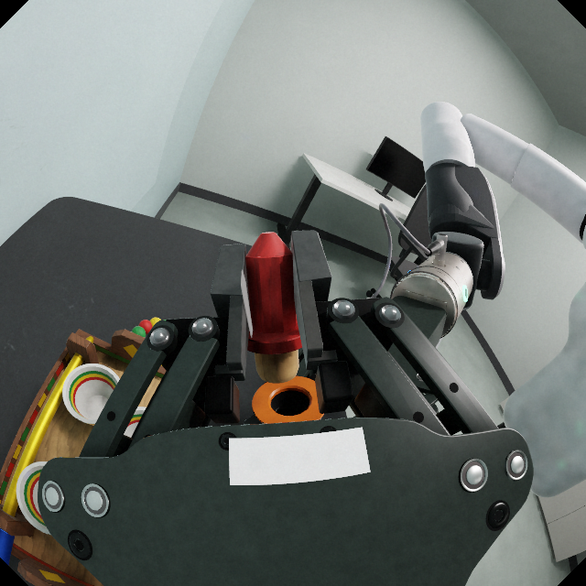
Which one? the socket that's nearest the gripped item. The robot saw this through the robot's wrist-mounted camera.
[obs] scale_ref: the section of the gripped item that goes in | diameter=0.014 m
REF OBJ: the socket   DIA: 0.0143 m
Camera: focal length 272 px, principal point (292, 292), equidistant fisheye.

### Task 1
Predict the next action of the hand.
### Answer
Tilt the gripped item's back end 6° toward the camera, pivoting on its leading end. Shift the gripped item 3.1 mm right. Then slide it straight in.
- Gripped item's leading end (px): (278, 373)
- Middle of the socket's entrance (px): (289, 399)
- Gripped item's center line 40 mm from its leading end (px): (269, 251)
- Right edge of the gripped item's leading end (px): (298, 371)
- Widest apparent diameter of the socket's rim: 41 px
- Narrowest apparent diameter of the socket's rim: 28 px
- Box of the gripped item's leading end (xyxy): [258, 362, 298, 384]
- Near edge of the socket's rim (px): (291, 415)
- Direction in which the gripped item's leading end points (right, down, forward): [0.04, 0.95, 0.29]
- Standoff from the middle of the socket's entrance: 13.3 mm
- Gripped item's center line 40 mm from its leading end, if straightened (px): (265, 254)
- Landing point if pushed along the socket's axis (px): (281, 400)
